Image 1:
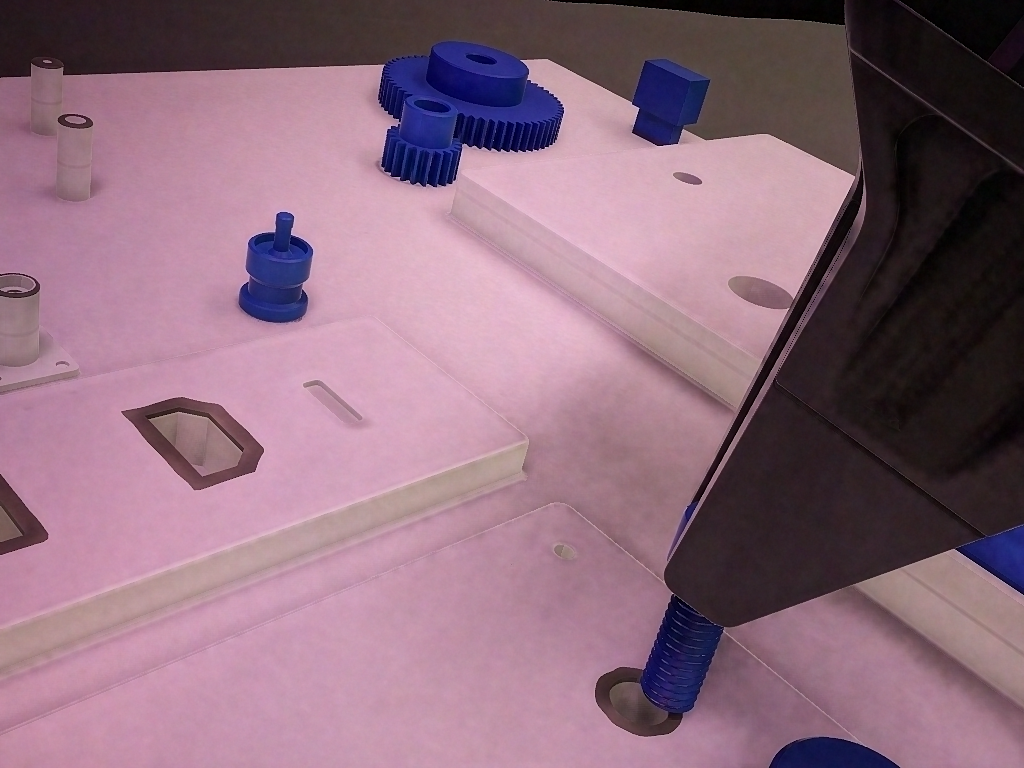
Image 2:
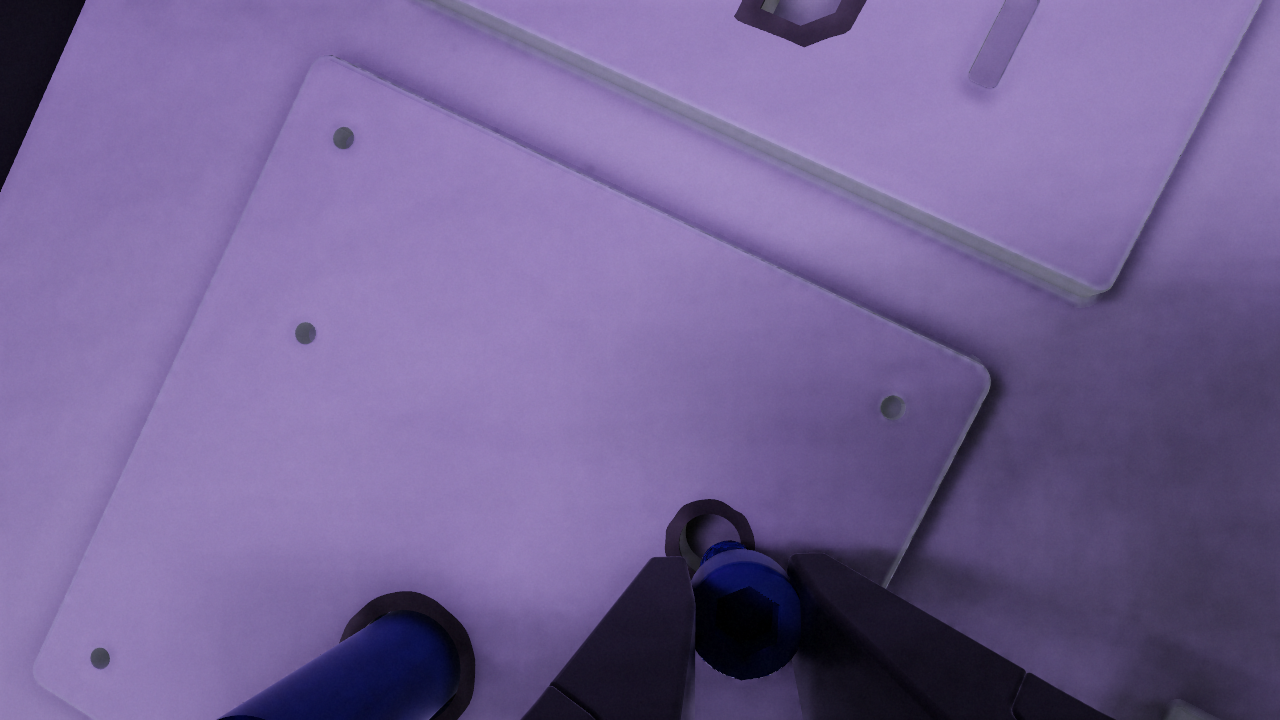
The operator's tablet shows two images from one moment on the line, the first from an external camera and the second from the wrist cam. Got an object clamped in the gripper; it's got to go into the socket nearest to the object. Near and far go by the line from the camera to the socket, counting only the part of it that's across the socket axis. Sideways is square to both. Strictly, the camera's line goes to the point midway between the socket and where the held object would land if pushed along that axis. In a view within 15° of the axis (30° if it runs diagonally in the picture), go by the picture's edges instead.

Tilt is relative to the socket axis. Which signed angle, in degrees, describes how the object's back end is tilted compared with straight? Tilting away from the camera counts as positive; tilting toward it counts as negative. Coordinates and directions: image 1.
+6°
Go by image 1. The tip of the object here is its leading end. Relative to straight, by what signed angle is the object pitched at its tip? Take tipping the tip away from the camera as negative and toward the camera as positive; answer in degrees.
+6°
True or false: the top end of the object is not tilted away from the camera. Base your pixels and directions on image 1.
False
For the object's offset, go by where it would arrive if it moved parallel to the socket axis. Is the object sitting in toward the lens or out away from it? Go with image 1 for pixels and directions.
out
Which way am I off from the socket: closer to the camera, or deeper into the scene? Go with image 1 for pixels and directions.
Deeper into the scene.
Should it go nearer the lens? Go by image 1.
Yes
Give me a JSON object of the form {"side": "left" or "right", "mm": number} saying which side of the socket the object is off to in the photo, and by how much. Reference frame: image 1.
{"side": "right", "mm": 3}
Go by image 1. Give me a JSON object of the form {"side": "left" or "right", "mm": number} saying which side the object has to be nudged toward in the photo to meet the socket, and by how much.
{"side": "left", "mm": 3}
